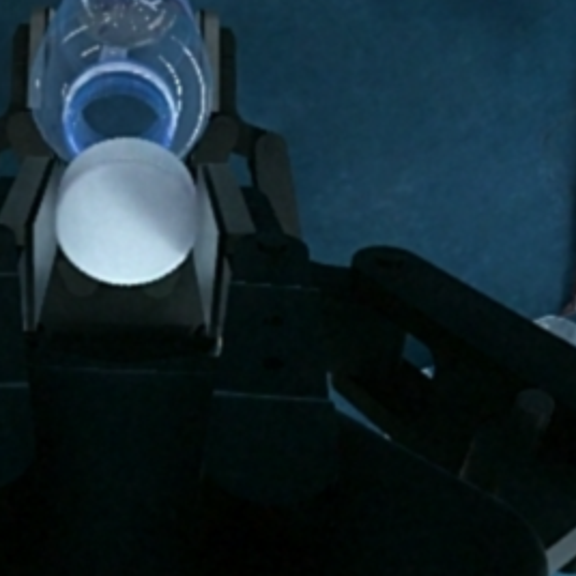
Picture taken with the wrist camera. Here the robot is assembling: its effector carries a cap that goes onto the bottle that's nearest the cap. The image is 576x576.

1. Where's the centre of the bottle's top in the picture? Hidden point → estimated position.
[118, 136]
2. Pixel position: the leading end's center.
[127, 201]
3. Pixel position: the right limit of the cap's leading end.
[196, 204]
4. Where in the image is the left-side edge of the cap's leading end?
[57, 197]
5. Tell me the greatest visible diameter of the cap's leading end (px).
139 px
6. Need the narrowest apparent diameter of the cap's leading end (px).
123 px
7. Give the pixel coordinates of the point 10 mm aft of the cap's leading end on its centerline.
[126, 221]
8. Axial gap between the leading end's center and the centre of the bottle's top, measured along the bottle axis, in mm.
29.2 mm
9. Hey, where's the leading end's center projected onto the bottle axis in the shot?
[114, 189]
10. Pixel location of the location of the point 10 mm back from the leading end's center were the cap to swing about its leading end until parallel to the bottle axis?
[126, 224]
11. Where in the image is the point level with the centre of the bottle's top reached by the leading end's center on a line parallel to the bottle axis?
[128, 148]
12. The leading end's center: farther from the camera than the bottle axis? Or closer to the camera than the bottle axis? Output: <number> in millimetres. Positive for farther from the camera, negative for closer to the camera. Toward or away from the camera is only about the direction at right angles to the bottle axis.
+3.1
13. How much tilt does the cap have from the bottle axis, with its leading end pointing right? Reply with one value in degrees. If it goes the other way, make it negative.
+1
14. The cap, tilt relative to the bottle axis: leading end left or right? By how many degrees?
Right, 1°
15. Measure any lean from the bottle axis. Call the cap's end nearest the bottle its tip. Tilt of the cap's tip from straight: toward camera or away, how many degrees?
Away, 4°
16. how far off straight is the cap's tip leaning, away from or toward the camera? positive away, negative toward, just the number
+4°
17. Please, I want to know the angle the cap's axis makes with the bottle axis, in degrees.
5°
